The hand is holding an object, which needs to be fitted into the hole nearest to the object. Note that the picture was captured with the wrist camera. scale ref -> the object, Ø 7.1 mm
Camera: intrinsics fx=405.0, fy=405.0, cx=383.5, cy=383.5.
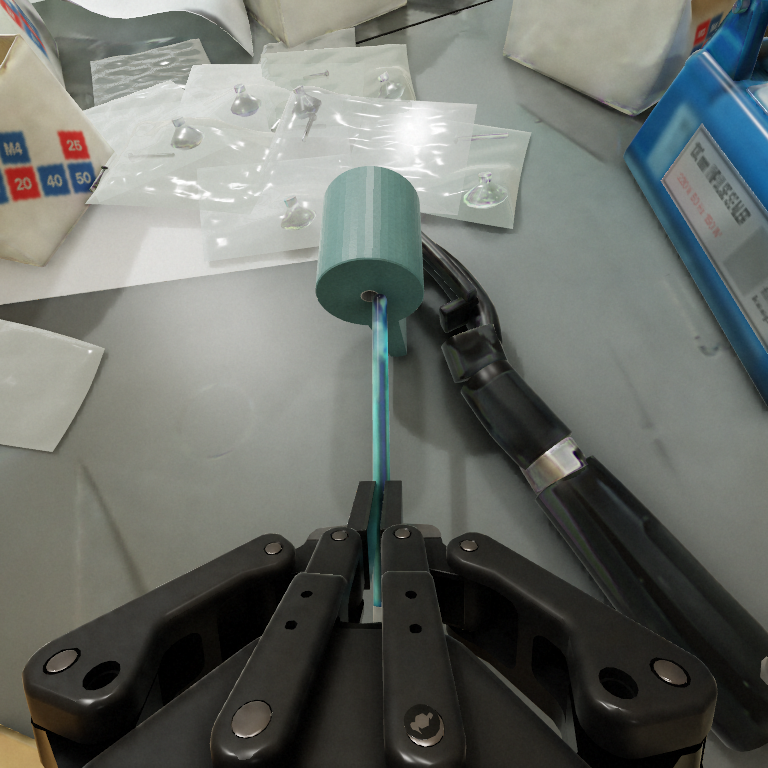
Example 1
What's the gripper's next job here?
Swing the object's rear end 5° closer to the camera, pivoting on its leading end. Move the object 4.6 mm left. Then push it straight in.
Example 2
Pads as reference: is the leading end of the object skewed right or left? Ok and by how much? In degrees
1° left
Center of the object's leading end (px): (379, 296)
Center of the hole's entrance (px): (370, 296)
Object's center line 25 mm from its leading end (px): (380, 343)
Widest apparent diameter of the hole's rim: 17 px
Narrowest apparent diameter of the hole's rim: 10 px
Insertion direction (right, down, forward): [0.00, -0.91, 0.42]
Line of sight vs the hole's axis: 53°
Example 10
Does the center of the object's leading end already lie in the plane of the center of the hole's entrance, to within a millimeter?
Yes
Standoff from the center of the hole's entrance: 0.3 mm
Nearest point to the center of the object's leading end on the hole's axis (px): (369, 296)
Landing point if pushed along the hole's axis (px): (379, 296)
